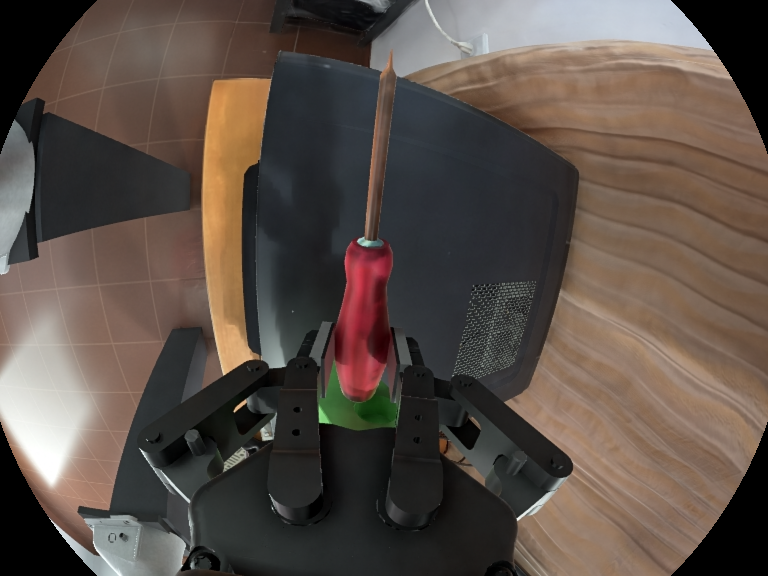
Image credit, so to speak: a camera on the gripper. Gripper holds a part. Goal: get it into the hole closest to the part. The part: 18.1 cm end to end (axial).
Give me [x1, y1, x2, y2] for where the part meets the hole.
[250, 240, 440, 430]
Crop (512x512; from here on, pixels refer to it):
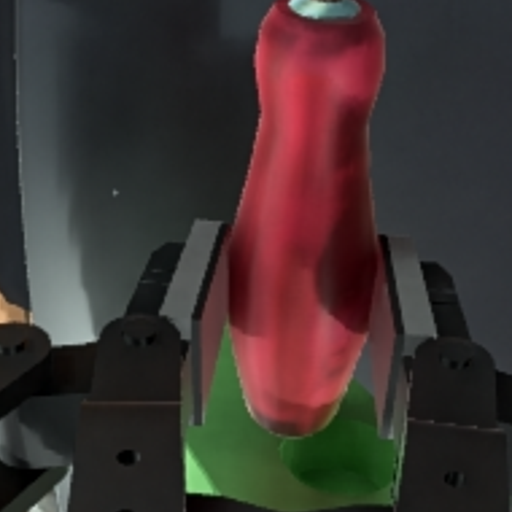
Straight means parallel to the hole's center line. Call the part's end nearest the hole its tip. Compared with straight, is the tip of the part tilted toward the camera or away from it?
The tip is tilted 14° away from the camera.
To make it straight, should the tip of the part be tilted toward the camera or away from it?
The tip should be tilted 14° toward the camera.
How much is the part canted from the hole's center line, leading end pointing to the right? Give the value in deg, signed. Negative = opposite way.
1
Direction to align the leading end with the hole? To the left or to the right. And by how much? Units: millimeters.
12.8 mm right
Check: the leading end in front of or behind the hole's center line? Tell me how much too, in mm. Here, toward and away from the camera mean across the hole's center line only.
6.9 mm behind
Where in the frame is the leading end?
(291, 413)
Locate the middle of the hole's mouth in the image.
(341, 454)
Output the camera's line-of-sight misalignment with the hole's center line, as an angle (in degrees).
50
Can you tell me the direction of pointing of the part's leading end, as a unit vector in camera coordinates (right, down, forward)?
[-0.11, 0.87, 0.48]
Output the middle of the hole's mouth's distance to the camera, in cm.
17.8 cm
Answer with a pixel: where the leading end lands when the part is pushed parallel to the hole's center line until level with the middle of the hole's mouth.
(289, 429)
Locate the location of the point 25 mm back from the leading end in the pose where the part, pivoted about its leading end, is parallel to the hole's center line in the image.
(300, 323)
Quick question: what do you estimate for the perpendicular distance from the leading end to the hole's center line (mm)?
14.5
